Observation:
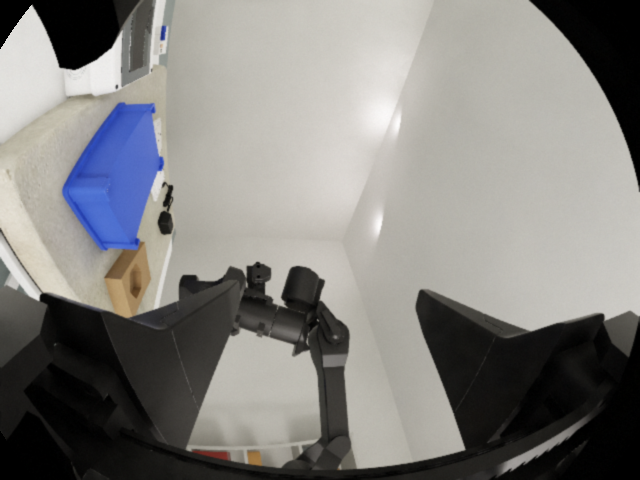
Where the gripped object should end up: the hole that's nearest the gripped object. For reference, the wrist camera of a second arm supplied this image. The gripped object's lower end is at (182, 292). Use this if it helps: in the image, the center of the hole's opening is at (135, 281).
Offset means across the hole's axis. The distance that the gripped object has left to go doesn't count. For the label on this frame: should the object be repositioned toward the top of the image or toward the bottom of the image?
Top
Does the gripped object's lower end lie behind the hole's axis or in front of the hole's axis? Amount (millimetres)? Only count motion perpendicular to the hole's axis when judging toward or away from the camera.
Unclear from this view: probably between 13 mm in front and 7 mm behind. A closer look or another angle would help.
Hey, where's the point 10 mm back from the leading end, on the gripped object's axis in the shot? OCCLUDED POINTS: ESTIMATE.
(187, 292)
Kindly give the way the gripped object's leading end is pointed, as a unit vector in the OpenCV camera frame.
[-0.96, -0.02, -0.30]
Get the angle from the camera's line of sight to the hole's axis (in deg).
67
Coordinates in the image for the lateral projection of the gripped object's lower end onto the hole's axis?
(183, 284)
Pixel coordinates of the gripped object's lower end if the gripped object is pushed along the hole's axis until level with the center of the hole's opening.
(134, 288)
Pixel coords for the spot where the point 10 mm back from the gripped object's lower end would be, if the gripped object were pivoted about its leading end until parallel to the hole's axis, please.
(187, 292)
